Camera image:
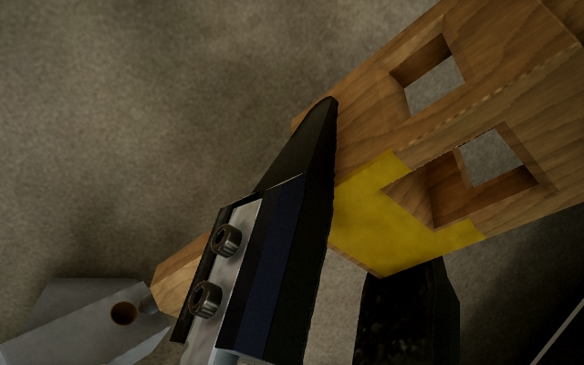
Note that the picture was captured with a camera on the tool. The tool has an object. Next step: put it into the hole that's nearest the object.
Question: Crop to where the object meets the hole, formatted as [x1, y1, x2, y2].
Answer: [100, 240, 200, 340]
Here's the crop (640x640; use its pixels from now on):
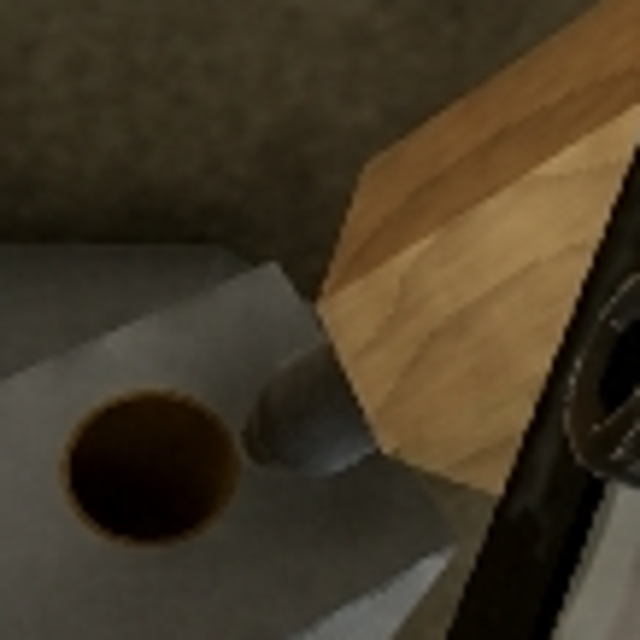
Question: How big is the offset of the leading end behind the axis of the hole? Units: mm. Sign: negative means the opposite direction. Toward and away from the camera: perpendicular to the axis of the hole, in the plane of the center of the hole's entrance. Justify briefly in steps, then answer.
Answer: Leading end at [271, 438], hole at [151, 466]
Gap along the axis ≈ 2.4 mm
Pushed straight in, it lands at [260, 455]
Its miss has a component of 58.4 px away from the viewer
Scale that way ≈ 14.48 px/mm
Offset = 58.4 / 14.48 = 4.0 mm
Answer: +4.0
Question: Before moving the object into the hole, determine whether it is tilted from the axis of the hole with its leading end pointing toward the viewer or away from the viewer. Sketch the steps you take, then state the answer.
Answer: Leading end at [271, 438]
30 mm back along its center line: [501, 305]
If it were straight, that would be at [425, 198]
The difference has a component of 50.0 px toward the viewer
At about 14.24 px/mm, that's 50.0 / 14.24 = 3.5 mm
Its back end leans asin(3.5 / 30) = 7° that way, so its leading end points away from the viewer
Answer: away
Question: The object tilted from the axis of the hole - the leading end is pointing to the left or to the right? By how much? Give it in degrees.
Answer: left, 14 degrees
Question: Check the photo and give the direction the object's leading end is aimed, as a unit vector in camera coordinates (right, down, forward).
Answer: [-0.69, 0.46, 0.56]
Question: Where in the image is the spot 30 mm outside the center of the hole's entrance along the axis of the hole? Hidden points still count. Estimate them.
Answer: [295, 224]
